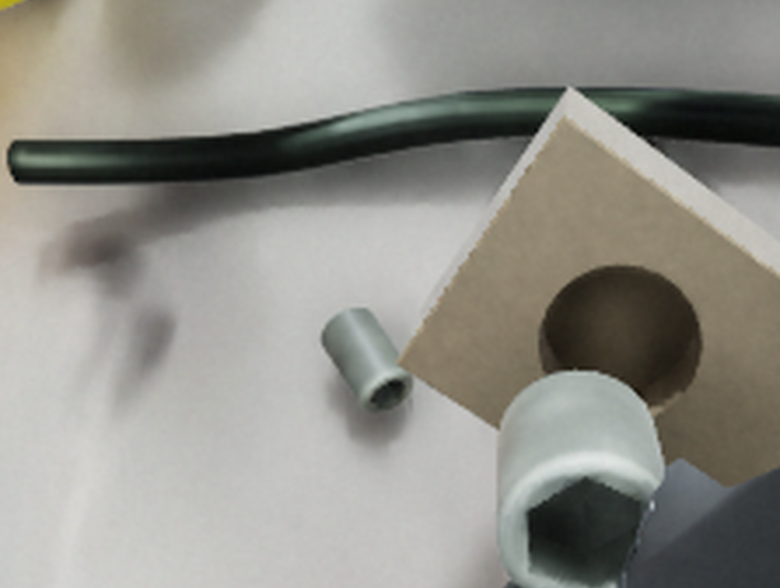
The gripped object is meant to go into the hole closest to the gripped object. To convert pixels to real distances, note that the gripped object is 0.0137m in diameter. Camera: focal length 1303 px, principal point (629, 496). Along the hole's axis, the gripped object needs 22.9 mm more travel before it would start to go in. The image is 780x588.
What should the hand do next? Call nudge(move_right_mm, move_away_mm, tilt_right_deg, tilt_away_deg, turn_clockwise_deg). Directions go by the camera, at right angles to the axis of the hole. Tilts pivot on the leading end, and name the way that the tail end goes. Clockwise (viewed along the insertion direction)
nudge(4.2, -1.9, -4, -5, 0)
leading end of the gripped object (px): (576, 441)
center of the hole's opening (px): (620, 345)
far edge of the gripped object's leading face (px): (577, 511)
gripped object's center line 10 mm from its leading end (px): (582, 494)
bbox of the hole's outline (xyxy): [538, 264, 702, 423]
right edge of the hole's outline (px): (702, 345)
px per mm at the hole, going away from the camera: 9.4
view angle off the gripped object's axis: 25 deg
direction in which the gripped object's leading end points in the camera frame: [-0.08, -0.46, 0.88]
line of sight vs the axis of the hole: 16 deg
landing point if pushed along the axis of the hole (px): (580, 363)
